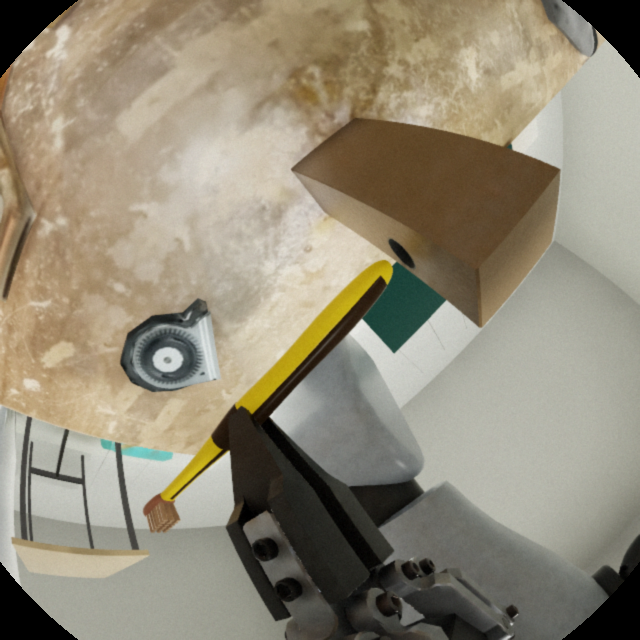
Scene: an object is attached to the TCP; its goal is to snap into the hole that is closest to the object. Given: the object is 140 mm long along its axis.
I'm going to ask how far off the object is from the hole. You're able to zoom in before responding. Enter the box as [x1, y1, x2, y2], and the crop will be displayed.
[270, 220, 430, 380]
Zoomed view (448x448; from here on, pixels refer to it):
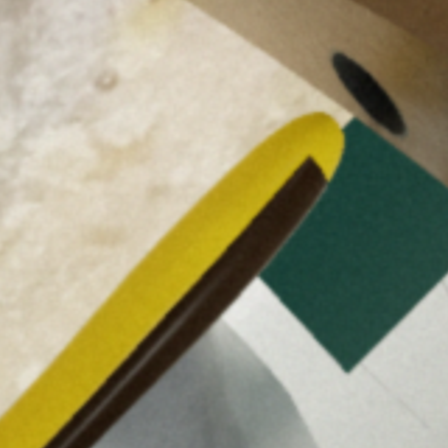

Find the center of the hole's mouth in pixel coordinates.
x=368, y=94

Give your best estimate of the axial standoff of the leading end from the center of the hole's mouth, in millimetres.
5.4 mm

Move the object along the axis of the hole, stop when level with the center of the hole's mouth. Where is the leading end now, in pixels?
x=366, y=92

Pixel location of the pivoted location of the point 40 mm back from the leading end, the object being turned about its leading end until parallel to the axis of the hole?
x=77, y=365

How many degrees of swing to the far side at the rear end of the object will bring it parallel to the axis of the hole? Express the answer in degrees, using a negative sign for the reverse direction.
7

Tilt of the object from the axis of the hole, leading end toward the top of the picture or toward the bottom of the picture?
up

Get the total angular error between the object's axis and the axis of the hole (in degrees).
8°
